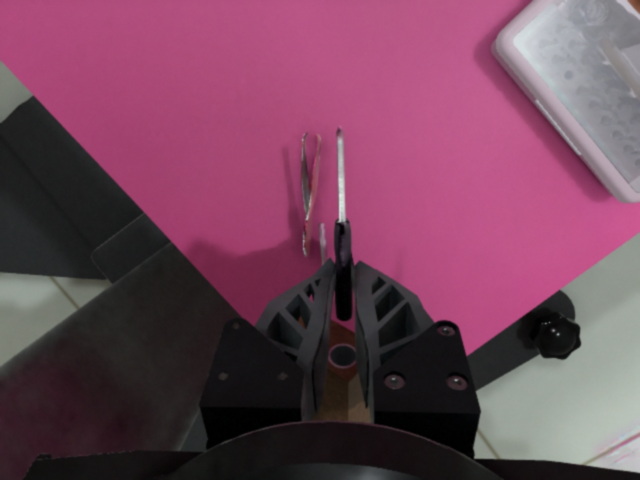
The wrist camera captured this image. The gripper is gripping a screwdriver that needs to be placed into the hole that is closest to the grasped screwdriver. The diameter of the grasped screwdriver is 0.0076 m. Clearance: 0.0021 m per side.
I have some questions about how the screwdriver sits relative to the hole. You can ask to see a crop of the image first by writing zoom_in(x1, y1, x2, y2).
zoom_in(250, 220, 410, 380)
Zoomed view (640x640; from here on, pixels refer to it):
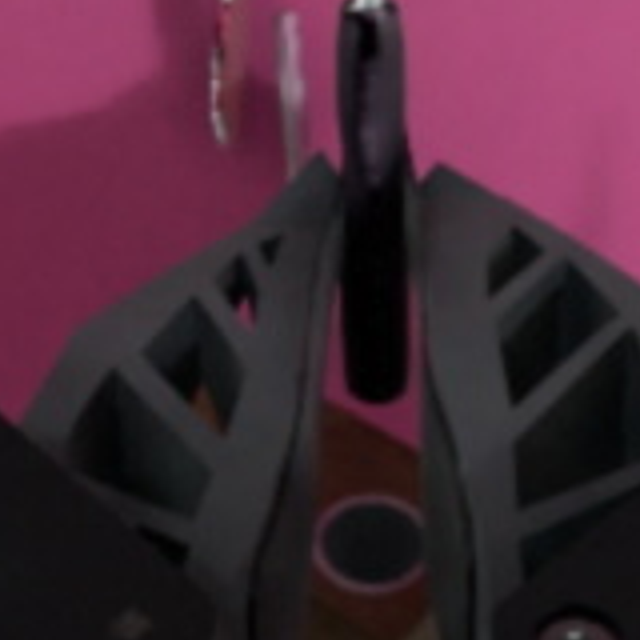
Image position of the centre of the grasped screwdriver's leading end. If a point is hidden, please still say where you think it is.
(377, 386)
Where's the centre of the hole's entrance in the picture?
(372, 542)
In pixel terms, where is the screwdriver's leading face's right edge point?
(411, 386)
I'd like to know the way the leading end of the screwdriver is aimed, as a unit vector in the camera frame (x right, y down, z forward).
[0.05, 0.85, 0.52]
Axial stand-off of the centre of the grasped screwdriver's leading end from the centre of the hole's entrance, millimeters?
23.2 mm
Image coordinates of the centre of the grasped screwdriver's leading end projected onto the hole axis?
(371, 397)
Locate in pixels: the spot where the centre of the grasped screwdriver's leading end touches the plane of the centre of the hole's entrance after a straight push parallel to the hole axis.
(378, 531)
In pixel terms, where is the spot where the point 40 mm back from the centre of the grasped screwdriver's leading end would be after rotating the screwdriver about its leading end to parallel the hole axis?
(376, 87)
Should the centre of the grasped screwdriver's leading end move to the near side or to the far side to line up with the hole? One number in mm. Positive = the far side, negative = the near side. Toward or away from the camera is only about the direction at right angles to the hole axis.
-1.6
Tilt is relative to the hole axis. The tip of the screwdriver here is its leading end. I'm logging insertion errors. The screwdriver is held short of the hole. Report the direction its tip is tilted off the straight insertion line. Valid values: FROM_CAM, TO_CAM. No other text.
TO_CAM
